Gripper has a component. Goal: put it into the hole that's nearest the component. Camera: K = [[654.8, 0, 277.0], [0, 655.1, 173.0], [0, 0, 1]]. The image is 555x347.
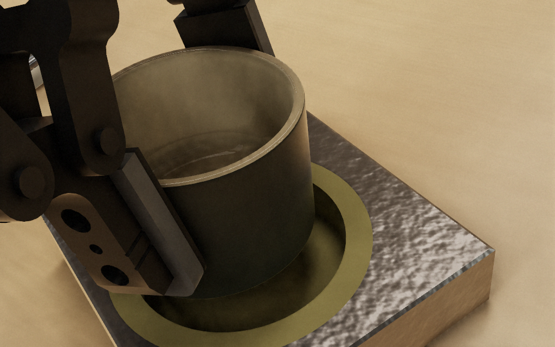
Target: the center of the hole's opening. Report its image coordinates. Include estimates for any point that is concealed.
(238, 240)
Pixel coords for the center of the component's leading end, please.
(215, 220)
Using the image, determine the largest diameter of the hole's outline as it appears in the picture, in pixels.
217 px
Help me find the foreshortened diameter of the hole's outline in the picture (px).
158 px
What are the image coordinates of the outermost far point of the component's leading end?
(200, 161)
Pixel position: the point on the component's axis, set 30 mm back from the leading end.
(193, 135)
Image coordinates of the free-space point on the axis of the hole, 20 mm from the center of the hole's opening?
(224, 187)
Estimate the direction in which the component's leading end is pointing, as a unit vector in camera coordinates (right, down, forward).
[0.12, 0.75, 0.65]
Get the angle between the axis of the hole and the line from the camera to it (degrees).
43.7°
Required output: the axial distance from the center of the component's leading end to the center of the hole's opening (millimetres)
2 mm
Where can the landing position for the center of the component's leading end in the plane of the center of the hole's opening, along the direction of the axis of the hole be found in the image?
(216, 225)
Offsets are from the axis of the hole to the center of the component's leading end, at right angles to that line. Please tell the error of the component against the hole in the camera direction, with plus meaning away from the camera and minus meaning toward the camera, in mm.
+8 mm
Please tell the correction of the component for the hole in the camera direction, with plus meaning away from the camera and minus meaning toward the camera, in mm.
-8 mm
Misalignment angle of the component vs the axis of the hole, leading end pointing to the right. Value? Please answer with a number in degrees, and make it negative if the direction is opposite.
-0.8
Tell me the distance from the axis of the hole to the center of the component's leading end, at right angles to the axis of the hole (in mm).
9 mm
